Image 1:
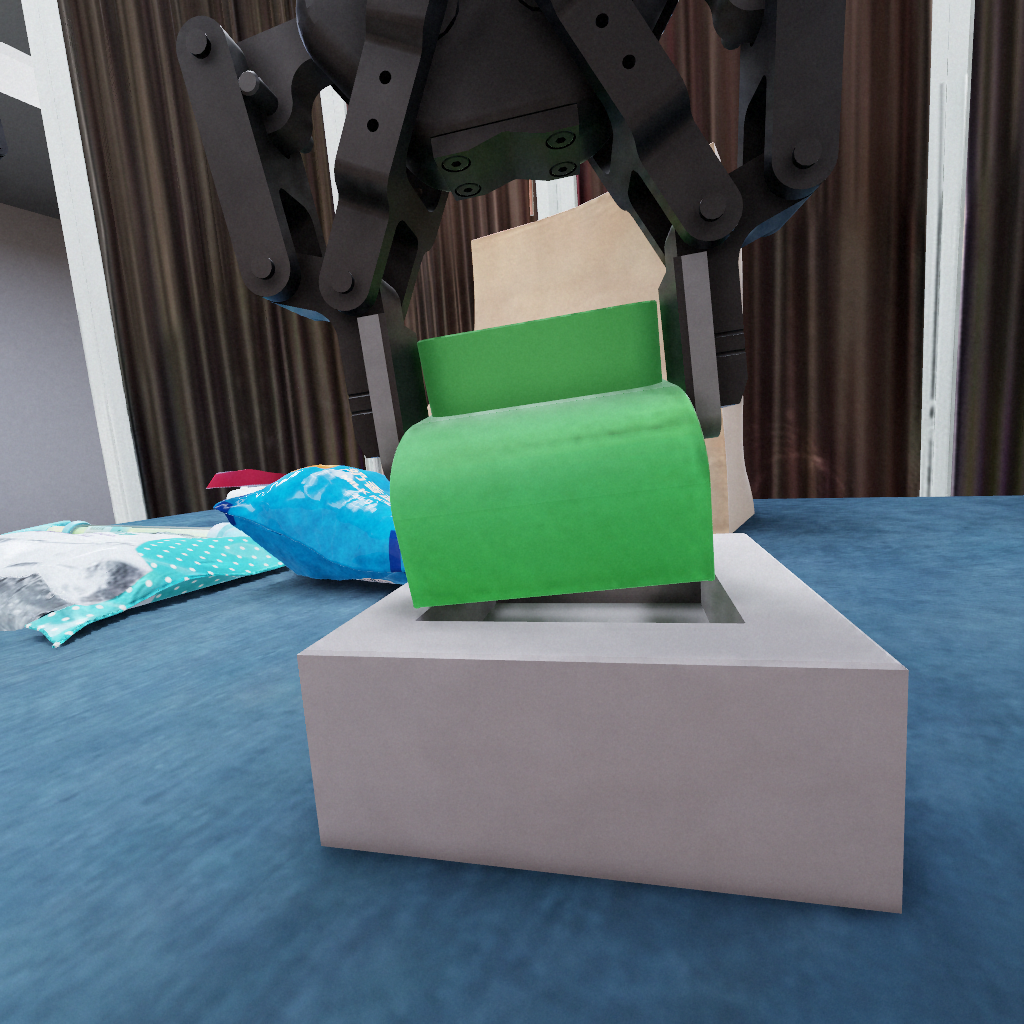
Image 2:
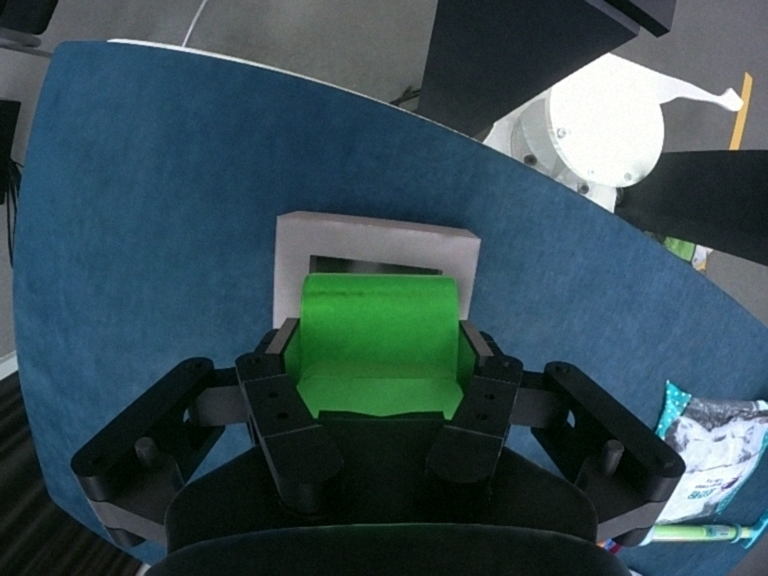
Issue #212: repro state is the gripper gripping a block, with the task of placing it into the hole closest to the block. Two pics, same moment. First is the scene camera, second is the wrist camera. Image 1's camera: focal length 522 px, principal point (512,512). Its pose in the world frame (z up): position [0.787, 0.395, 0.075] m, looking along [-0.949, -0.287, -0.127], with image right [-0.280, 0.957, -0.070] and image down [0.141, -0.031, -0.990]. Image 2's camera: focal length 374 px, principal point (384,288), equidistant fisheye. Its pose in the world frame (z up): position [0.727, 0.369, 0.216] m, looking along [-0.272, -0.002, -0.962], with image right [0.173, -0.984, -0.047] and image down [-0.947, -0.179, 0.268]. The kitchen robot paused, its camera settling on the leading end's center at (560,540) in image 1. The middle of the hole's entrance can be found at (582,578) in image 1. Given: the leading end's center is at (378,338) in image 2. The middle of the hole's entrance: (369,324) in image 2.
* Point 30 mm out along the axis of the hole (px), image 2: (363,349)
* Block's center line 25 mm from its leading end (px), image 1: (547,446)
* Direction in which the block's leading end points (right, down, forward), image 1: [0.16, 0.94, 0.30]
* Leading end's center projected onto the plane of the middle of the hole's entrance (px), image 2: (379,330)
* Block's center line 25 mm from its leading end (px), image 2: (378,351)
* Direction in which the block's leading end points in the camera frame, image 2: [-0.02, -0.08, 1.00]
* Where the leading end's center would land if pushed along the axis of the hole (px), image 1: (563,576)

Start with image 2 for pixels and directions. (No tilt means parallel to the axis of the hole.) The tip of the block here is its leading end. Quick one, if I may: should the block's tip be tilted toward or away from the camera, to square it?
Toward

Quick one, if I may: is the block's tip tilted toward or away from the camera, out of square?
Away

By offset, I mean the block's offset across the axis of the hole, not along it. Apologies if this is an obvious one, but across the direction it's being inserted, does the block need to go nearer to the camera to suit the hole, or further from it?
nearer

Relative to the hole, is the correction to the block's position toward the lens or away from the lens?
Toward the lens
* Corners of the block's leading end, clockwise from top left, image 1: (467,515), (663,491), (716,581), (413,609)
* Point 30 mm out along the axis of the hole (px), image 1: (576,462)

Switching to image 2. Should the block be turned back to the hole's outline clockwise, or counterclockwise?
clockwise

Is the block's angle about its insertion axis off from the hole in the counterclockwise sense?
Yes.
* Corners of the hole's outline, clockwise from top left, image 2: (309,254), (442,270), (423,387), (304,372)
